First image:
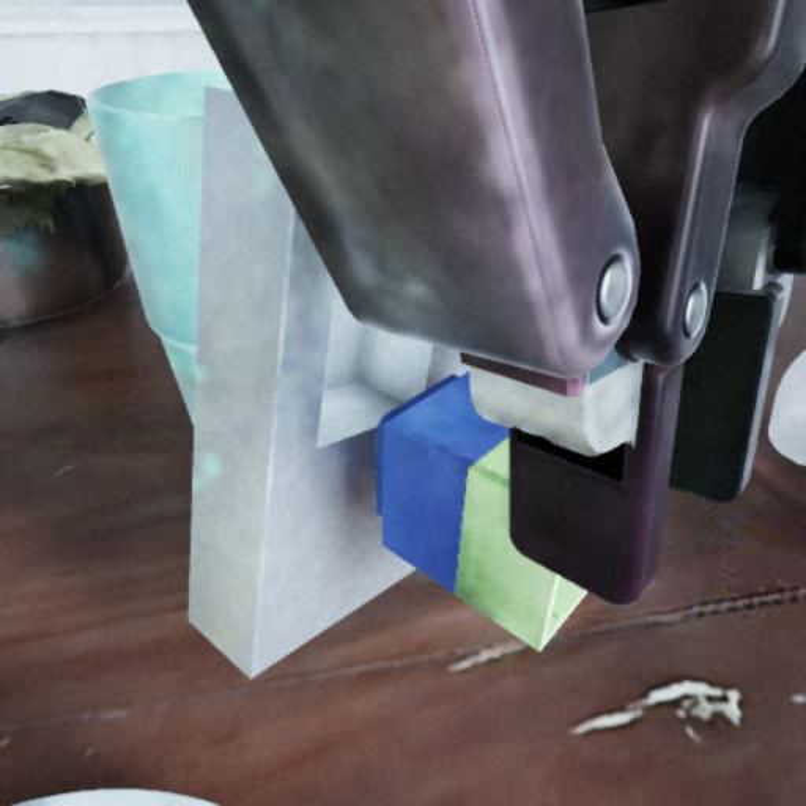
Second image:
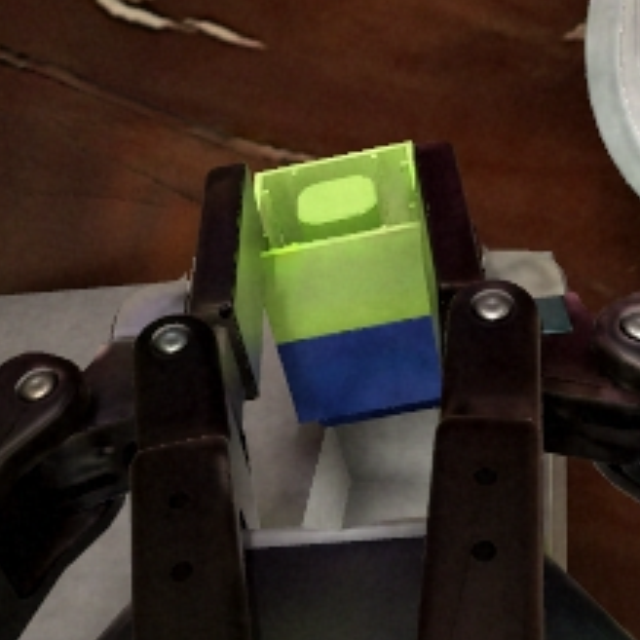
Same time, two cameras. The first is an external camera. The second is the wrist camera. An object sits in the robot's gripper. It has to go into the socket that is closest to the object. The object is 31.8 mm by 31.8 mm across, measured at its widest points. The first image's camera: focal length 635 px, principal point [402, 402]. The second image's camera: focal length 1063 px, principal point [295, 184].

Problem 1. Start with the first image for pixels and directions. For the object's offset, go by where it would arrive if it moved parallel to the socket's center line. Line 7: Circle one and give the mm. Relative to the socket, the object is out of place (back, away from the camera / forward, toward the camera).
Back, away from the camera, 12.8 mm

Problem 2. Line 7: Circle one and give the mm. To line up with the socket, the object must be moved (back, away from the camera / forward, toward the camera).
Forward, toward the camera, 12.8 mm

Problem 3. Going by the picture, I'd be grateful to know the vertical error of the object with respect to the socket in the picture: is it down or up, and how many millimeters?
Down, 14.3 mm

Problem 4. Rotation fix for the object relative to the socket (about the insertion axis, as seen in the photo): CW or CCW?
CW

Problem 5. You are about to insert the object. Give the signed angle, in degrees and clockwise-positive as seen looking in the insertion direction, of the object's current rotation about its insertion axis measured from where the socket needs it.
-12.3°

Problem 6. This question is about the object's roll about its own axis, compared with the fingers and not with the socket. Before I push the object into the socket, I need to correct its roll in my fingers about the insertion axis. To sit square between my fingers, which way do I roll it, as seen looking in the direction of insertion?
Clockwise

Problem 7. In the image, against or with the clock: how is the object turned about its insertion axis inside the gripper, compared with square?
against the clock
